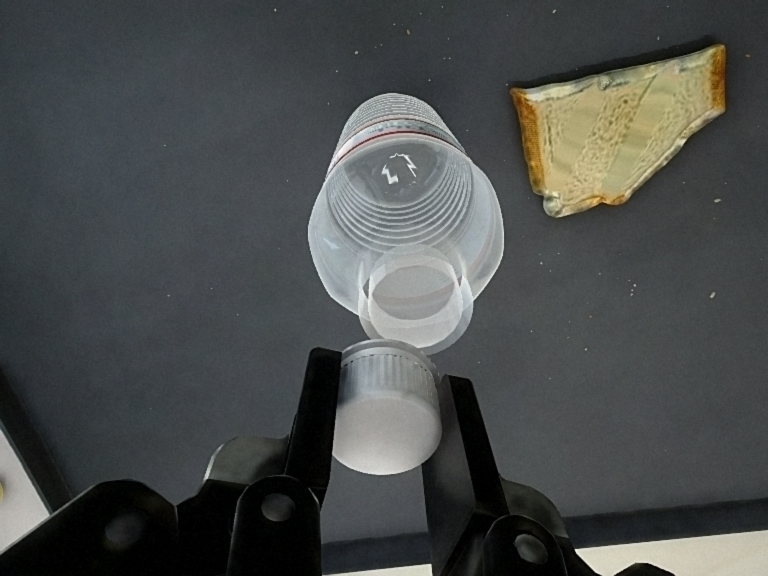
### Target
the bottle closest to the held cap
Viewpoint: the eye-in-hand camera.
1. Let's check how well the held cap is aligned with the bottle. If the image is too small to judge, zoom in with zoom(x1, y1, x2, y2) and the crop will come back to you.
zoom(230, 190, 560, 520)
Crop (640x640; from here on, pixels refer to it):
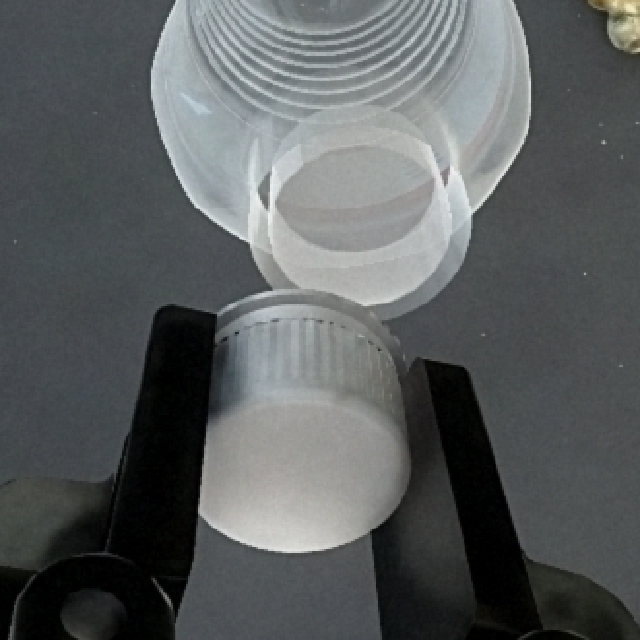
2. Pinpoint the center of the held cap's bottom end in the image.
(294, 376)
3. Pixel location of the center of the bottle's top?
(360, 229)
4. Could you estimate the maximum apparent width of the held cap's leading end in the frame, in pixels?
224
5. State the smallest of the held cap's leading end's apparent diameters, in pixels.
171
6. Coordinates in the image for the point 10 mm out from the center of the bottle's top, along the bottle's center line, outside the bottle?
(365, 272)
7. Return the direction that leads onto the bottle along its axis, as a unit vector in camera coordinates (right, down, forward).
[-0.01, -0.44, 0.90]
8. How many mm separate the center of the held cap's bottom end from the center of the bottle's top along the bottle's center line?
6.1 mm
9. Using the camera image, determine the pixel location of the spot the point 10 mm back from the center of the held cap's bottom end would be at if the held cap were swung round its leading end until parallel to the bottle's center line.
(295, 429)
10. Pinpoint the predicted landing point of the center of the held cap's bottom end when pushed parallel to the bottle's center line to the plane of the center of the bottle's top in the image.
(294, 347)
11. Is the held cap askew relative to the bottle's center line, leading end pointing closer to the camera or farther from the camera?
closer
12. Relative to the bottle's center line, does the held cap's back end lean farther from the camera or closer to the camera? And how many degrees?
5° farther
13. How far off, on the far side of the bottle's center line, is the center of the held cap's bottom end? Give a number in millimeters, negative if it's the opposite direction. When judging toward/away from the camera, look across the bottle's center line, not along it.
16.4
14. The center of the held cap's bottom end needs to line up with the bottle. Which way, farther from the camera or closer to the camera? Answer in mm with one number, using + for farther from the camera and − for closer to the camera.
-16.4
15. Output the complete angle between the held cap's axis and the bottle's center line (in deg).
5
